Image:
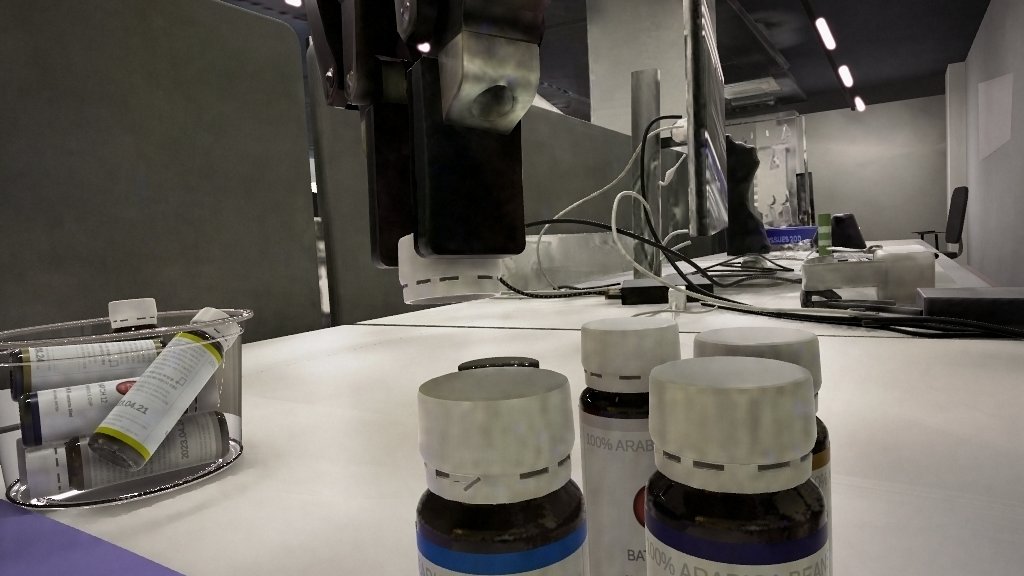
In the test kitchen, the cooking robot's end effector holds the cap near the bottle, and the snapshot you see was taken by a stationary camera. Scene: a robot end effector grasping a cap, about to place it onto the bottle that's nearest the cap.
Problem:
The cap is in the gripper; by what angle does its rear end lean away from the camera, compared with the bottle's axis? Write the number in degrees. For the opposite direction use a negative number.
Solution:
9

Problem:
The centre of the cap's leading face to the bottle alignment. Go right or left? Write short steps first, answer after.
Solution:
Lower end at [452, 299], bottle at [498, 364]
Gap along the axis ≈ 15.6 mm
Pushed straight on, it lands at [457, 371]
Its miss has a component of 41.5 px left
Scale that way ≈ 4.56 px/mm
Offset = 41.5 / 4.56 = 9.1 mm
Answer: Right

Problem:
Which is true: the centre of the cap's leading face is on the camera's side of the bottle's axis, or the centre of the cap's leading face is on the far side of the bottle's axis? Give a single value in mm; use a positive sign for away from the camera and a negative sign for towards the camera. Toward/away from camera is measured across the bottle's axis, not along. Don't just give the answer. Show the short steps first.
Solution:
Lower end at [452, 299], bottle at [498, 364]
Gap along the axis ≈ 15.6 mm
Pushed straight on, it lands at [457, 371]
Its miss has a component of 4.2 px towards the camera
Scale that way ≈ 0.87 px/mm
Offset = 4.2 / 0.87 = 4.8 mm
Answer: -4.8

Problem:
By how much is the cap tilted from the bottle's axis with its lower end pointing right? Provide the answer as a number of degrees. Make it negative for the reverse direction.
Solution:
1
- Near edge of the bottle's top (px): [500, 372]
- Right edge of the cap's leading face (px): [501, 294]
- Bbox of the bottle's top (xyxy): [457, 356, 539, 372]
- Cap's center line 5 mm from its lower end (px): [451, 276]
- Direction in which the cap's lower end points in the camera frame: [0.09, 0.99, -0.09]
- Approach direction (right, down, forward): [0.06, 1.00, 0.07]
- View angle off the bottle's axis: 79 degrees
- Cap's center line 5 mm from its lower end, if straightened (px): [451, 275]
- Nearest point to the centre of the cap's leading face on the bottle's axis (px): [494, 294]
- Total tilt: 10 degrees
